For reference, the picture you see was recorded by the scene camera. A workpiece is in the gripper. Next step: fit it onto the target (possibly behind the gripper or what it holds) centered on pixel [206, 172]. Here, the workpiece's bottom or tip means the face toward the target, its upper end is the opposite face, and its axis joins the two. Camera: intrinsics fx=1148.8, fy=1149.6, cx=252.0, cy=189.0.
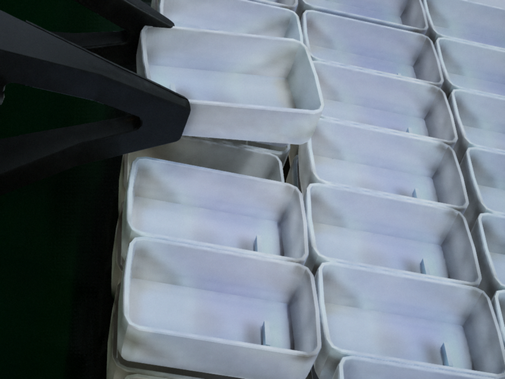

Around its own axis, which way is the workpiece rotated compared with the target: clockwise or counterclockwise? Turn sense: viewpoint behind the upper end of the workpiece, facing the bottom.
Counterclockwise
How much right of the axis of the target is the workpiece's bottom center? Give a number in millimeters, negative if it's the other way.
-1.8
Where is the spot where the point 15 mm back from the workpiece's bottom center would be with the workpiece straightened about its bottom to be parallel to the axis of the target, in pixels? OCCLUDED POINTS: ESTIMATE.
[231, 71]
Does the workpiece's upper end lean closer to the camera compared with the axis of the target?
Yes
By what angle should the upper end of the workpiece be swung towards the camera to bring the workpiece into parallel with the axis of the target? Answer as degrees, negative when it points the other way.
-4.7
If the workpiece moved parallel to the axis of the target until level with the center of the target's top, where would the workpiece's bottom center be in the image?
[199, 178]
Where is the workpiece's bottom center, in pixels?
[220, 107]
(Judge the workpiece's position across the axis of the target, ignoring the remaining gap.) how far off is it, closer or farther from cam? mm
closer, 4.2 mm
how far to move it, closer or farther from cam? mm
farther, 4.2 mm
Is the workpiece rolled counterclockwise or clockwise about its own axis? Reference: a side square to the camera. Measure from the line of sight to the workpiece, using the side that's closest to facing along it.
Counterclockwise
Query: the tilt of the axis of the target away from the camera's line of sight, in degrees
52.6 degrees
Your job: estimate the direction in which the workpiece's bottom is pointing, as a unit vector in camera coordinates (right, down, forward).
[-0.24, 0.70, 0.67]
